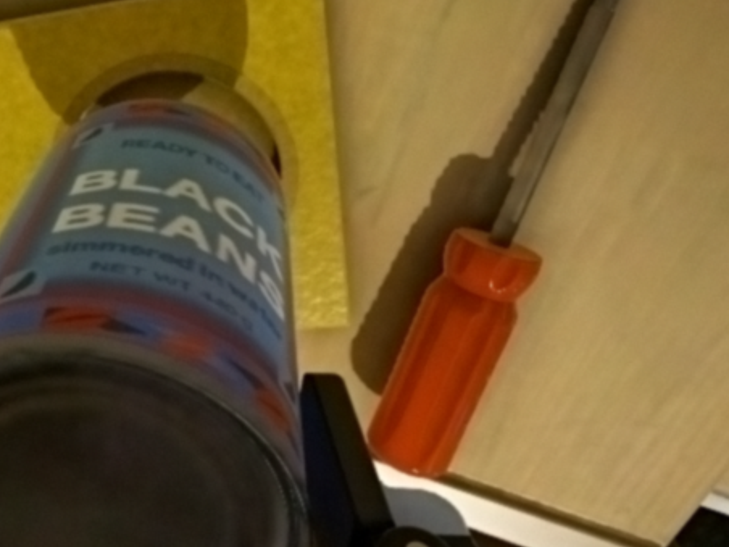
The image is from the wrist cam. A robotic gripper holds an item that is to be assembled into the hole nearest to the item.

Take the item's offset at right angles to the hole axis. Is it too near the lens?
Yes
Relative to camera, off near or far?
Near
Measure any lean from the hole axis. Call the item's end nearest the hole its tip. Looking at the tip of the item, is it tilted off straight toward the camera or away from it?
Toward
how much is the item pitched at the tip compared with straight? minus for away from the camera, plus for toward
+5°
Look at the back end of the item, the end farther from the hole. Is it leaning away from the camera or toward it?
Away
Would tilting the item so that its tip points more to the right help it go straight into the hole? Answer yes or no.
yes
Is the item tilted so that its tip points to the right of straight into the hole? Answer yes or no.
no
